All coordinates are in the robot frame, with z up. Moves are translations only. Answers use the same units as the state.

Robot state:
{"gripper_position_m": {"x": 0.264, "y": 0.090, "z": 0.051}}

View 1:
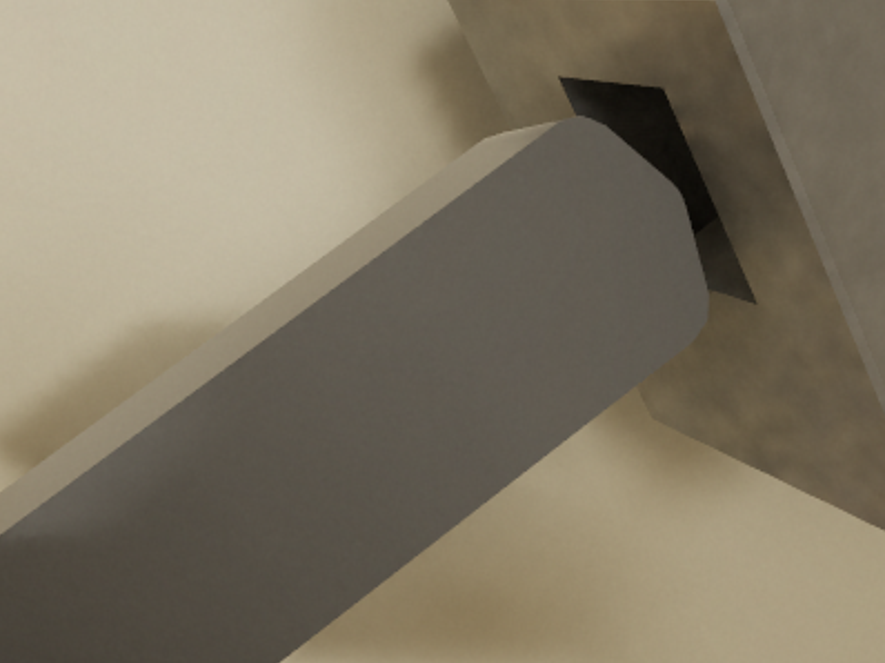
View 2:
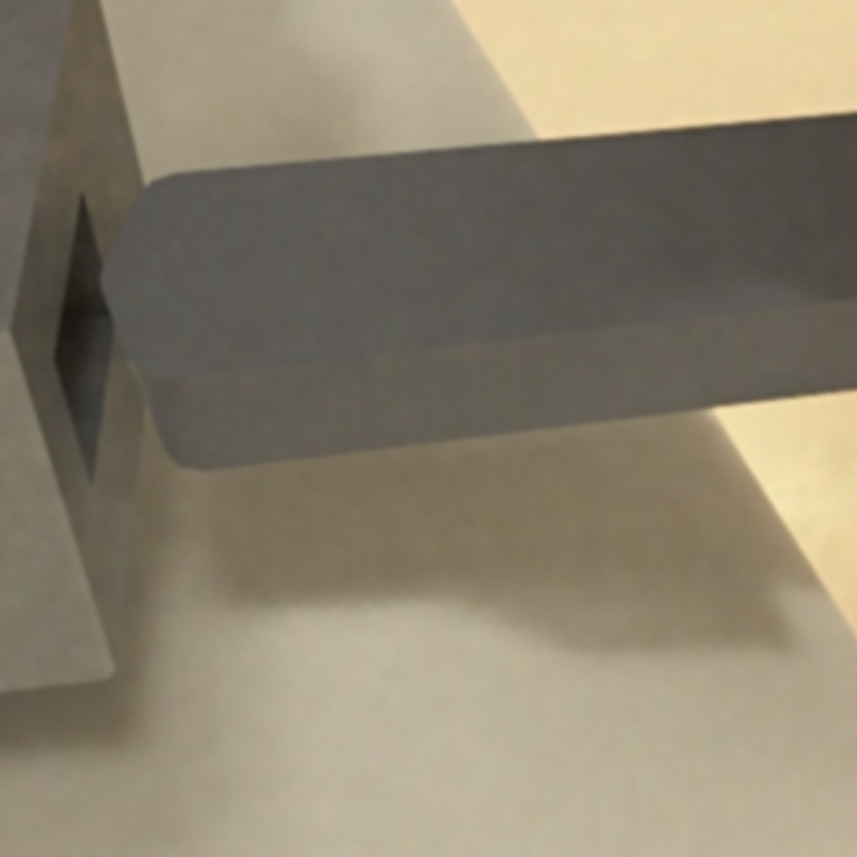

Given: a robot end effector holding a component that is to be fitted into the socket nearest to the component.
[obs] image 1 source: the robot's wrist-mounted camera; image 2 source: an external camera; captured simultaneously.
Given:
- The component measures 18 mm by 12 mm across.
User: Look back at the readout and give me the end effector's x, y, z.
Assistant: {"x": 0.264, "y": 0.090, "z": 0.051}
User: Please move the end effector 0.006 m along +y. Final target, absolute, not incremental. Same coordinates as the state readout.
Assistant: {"x": 0.264, "y": 0.096, "z": 0.051}
